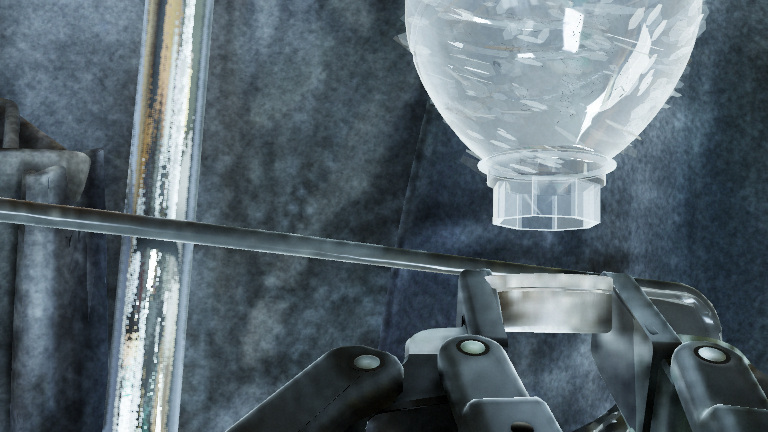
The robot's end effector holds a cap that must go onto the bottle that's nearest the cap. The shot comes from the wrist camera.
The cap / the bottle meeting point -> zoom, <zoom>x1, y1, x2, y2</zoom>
<zoom>470, 190, 660, 380</zoom>
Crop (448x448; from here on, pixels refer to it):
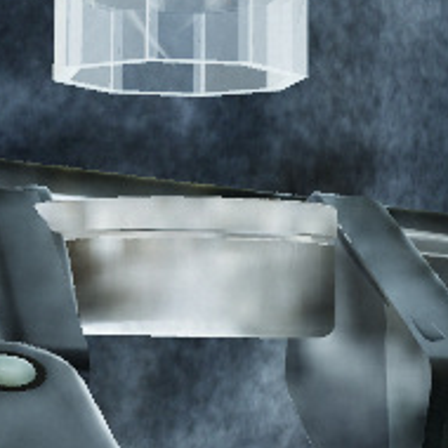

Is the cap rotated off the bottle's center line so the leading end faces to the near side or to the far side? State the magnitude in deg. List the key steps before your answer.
If it were straight, the cap would be seen about 86° from end-on
It's seen about 86° from end-on
Its tail end leans 86 - 86 = 0°
So: 0 degrees

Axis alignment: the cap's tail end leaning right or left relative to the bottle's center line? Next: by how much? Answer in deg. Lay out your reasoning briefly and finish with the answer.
Leading end at [180, 207]
10 mm back along its center line: [181, 314]
If it were straight, that would be at [179, 314]
The difference has a component of 2.5 px right
At about 10.91 px/mm, that's 2.5 / 10.91 = 0.2 mm
Its tail end leans asin(0.2 / 10) = 1° that way, so its leading end points left
So: right, 1 degree

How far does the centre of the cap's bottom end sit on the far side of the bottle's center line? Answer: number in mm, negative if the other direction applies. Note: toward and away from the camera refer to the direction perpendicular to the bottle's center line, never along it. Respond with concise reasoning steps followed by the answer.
Leading end at [180, 207], bottle at [176, 78]
Gap along the axis ≈ 11.4 mm
Pushed straight on, it lands at [181, 89]
Its miss has a component of 10.6 px to the far side
Scale that way ≈ 1.56 px/mm
Offset = 10.6 / 1.56 = 6.8 mm
So: 6.8

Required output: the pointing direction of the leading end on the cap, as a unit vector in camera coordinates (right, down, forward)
[0.02, -0.99, 0.15]

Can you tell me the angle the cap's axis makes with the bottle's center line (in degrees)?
1 degree

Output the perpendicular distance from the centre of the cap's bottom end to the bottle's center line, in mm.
6.8 mm
